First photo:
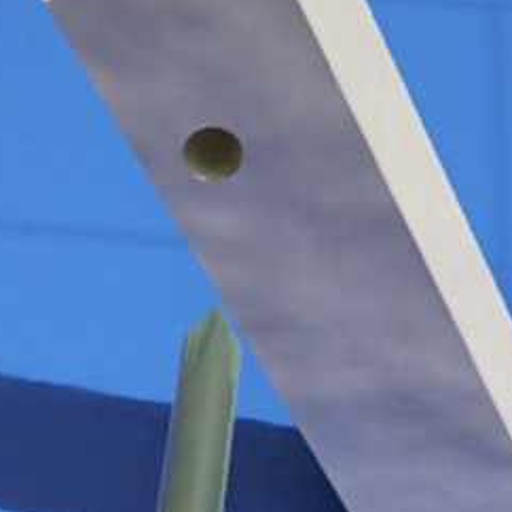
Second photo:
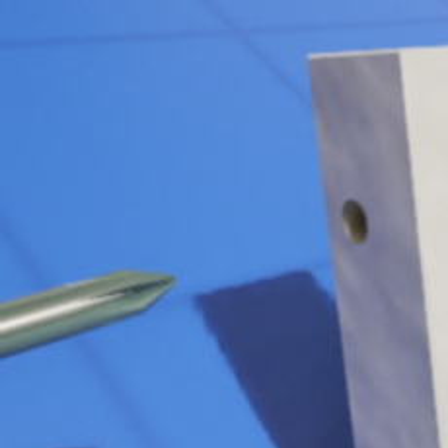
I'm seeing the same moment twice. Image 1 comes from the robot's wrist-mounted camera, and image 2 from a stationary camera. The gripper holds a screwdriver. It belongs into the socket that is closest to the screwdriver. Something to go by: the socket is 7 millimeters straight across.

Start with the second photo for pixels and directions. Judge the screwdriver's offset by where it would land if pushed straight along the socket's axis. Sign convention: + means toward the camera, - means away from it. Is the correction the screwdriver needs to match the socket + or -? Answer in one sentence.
The correction is -.

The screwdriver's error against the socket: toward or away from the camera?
Toward

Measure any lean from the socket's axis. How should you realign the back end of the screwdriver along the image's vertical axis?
Tilt it up

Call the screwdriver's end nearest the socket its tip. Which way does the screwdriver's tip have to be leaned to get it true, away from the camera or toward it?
Away

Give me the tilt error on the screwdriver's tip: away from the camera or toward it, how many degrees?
Toward the camera, 4°

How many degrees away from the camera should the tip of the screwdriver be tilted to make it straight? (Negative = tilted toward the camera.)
4°

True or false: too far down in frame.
True

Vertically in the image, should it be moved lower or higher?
Higher
